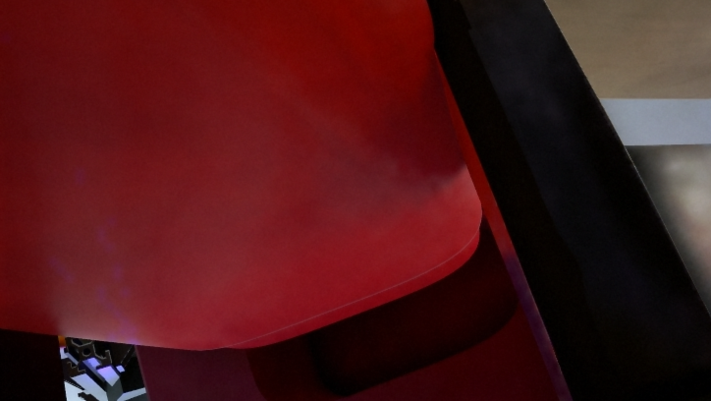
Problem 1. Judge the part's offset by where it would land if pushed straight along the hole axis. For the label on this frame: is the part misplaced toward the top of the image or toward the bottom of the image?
Top

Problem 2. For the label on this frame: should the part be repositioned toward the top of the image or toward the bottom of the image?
Bottom

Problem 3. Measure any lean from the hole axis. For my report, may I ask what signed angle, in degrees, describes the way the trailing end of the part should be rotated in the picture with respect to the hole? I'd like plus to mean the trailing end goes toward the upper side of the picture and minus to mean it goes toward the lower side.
-4.2°

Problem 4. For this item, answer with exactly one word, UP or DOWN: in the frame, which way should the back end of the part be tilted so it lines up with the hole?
DOWN

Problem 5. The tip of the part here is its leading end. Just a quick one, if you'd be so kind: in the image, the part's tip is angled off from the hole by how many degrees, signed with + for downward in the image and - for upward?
+4.2°

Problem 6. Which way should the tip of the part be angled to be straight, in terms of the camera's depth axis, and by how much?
Toward the camera, 6.4°

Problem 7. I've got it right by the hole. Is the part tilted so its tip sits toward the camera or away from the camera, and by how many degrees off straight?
Tip away from the camera, 6.4°

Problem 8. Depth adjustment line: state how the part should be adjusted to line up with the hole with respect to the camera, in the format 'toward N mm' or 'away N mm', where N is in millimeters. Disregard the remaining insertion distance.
toward 5 mm

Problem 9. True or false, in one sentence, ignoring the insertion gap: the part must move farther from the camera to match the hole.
False, it must not move farther from the camera.
